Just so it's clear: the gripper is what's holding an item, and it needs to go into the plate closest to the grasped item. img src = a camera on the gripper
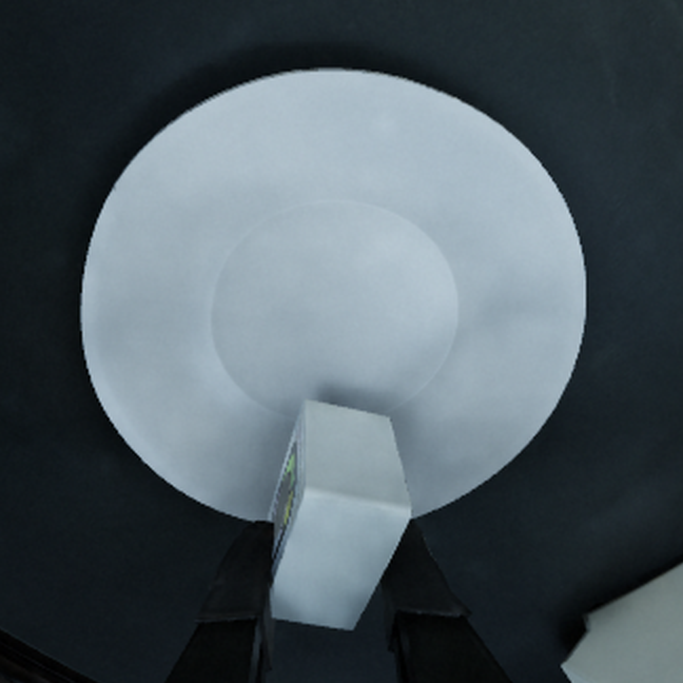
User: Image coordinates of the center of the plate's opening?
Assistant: [339, 347]
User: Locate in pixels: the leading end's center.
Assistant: [325, 467]
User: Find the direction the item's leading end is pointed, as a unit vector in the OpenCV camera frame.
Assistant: [0.06, -0.38, 0.92]
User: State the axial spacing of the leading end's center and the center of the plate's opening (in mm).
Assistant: 3.2 mm
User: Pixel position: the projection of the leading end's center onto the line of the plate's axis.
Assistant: [340, 354]
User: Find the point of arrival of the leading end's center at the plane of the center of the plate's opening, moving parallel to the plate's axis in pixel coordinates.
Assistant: [325, 459]
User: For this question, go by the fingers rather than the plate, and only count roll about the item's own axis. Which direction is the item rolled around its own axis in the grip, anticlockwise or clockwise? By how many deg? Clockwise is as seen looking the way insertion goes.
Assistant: clockwise, 18 degrees
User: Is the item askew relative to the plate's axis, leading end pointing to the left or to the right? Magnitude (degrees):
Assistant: right, 1 degree
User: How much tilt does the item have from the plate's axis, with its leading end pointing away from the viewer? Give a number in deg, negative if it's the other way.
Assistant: 6
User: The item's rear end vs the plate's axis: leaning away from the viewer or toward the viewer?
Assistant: toward
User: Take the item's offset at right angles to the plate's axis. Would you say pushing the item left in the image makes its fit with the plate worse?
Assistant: Yes
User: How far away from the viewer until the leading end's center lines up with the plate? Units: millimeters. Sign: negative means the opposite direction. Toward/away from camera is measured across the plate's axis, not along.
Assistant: -32.4
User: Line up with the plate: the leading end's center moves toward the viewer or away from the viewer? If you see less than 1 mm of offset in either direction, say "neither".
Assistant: toward
